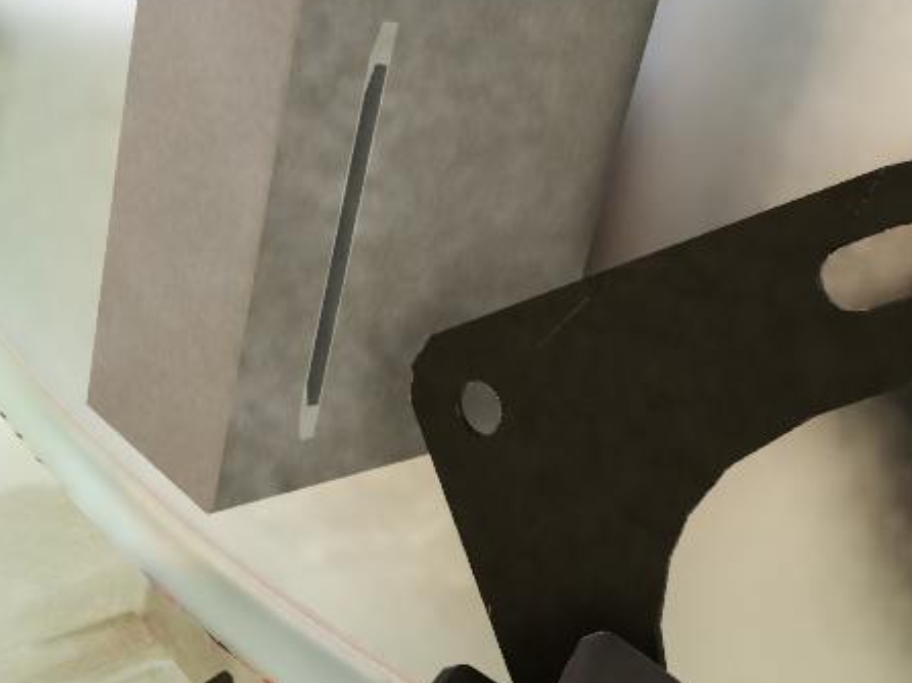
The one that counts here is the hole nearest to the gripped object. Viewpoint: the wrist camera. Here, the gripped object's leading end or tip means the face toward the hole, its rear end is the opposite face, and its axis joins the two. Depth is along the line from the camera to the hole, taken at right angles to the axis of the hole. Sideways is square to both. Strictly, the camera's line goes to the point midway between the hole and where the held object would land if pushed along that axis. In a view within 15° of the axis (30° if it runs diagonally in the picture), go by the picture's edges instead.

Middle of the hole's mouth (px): [342, 244]
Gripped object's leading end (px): [412, 362]
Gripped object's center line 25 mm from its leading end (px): [568, 467]
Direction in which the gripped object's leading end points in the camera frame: [-0.71, -0.44, 0.54]
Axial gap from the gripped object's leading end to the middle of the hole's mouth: 12 mm
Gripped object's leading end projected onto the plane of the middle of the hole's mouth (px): [349, 323]
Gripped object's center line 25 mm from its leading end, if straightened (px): [562, 457]
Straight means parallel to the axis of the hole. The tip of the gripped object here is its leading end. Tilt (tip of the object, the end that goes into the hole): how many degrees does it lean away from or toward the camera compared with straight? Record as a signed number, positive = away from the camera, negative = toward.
-6°
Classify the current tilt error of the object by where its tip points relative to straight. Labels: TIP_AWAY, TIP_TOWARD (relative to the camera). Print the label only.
TIP_TOWARD
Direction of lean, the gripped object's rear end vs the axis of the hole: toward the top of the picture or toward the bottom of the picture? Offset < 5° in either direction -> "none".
none
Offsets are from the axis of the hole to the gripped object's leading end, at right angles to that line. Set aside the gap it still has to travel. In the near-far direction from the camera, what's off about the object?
It's too far from the camera.
